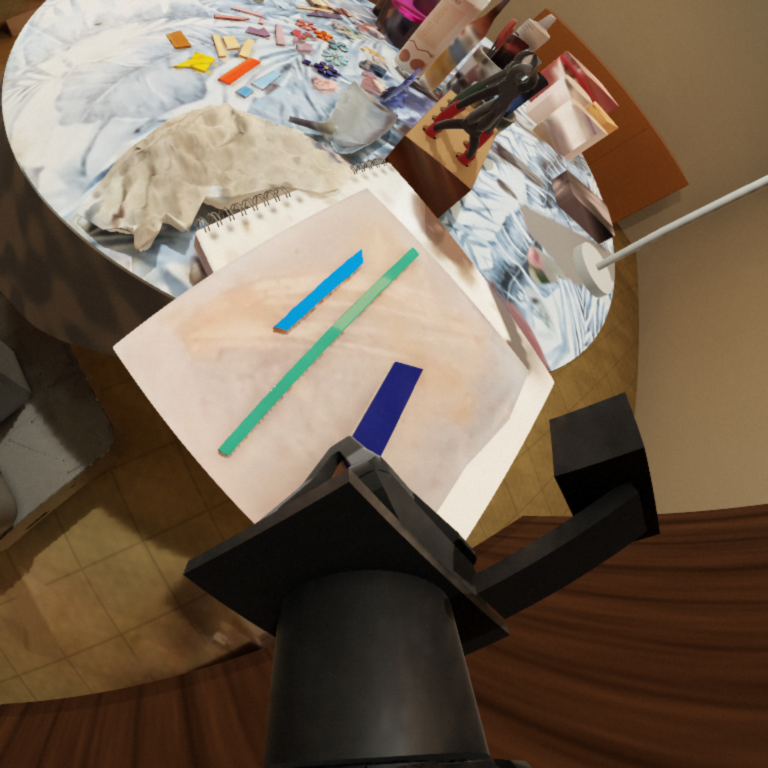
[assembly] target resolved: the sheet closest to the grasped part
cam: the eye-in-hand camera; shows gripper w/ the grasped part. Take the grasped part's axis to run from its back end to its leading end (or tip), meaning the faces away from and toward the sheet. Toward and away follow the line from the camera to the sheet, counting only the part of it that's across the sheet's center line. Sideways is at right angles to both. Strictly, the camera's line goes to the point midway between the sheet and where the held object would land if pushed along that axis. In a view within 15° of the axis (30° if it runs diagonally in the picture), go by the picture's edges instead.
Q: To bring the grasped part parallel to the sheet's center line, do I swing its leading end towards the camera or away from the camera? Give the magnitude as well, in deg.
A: Away, 19°
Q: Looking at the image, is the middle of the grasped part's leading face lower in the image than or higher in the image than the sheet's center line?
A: Lower
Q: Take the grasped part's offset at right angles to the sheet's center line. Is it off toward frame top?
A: No
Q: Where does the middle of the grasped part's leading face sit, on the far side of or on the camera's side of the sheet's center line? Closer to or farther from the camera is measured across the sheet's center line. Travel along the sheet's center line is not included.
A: Camera's side
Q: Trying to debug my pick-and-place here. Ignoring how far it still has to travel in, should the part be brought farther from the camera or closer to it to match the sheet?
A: Farther
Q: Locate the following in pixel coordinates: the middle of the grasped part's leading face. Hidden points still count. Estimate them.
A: (384, 408)
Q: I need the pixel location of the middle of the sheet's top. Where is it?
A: (373, 367)
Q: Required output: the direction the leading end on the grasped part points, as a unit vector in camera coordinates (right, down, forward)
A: [-0.73, 0.30, 0.61]
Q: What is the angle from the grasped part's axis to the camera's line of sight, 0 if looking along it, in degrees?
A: 51°
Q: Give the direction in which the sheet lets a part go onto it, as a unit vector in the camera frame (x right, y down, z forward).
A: [-0.50, 0.22, 0.84]
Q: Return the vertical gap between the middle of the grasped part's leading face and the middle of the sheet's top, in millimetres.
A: 32.6 mm
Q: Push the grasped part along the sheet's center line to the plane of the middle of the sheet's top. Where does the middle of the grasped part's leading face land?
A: (360, 416)
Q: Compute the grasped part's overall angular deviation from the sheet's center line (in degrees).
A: 19°
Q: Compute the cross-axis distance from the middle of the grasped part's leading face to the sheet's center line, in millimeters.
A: 37.5 mm
